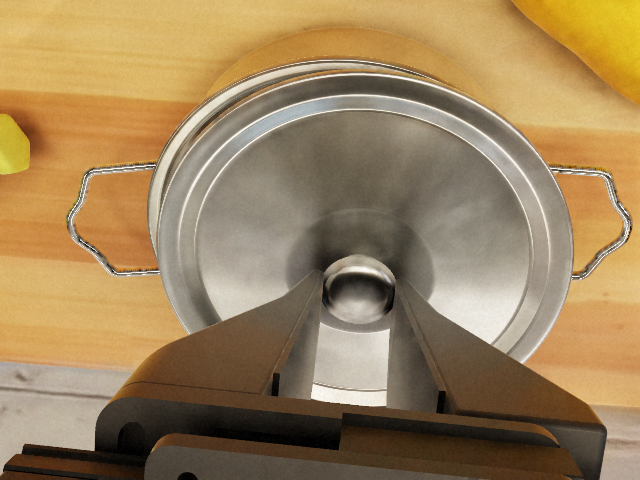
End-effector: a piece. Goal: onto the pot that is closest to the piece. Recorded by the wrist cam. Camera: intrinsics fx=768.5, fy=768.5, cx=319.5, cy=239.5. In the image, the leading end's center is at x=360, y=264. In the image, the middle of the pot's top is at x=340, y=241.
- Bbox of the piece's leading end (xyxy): [159, 66, 571, 413]
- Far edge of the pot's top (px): x=334, y=376
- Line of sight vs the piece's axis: 34 deg
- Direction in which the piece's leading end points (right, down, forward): [0.09, -0.53, 0.85]
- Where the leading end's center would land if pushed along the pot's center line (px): x=361, y=242
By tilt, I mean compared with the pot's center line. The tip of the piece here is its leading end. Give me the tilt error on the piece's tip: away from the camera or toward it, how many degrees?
Away from the camera, 6°
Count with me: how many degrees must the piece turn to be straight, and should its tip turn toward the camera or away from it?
6 degrees, toward the camera.
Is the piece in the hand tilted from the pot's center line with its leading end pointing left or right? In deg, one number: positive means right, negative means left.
1
